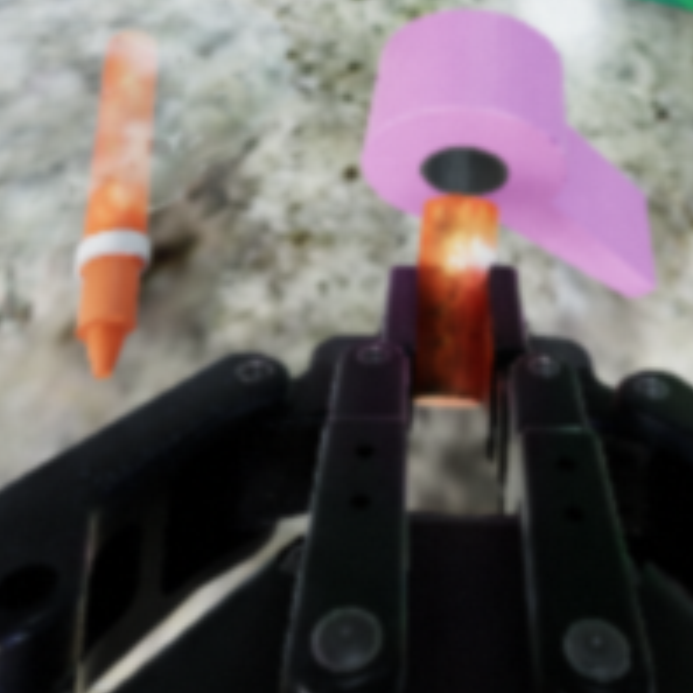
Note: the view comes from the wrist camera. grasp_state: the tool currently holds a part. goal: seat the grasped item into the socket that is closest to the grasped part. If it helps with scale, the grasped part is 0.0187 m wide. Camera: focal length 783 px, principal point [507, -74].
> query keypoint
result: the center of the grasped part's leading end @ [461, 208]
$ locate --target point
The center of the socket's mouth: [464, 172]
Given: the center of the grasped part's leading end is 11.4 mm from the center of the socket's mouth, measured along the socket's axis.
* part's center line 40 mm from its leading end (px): [447, 398]
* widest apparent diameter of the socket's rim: 77 px
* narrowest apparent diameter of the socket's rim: 43 px
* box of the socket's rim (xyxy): [426, 149, 503, 193]
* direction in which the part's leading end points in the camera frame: [0.04, -0.78, 0.62]
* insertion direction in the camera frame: [0.02, -0.64, 0.77]
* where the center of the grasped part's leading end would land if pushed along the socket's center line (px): [464, 168]
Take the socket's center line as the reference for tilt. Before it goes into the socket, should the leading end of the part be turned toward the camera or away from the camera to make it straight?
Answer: away
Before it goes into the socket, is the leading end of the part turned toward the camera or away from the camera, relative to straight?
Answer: toward
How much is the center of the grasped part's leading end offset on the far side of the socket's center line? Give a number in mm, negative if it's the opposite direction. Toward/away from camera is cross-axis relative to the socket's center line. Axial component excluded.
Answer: -1.9
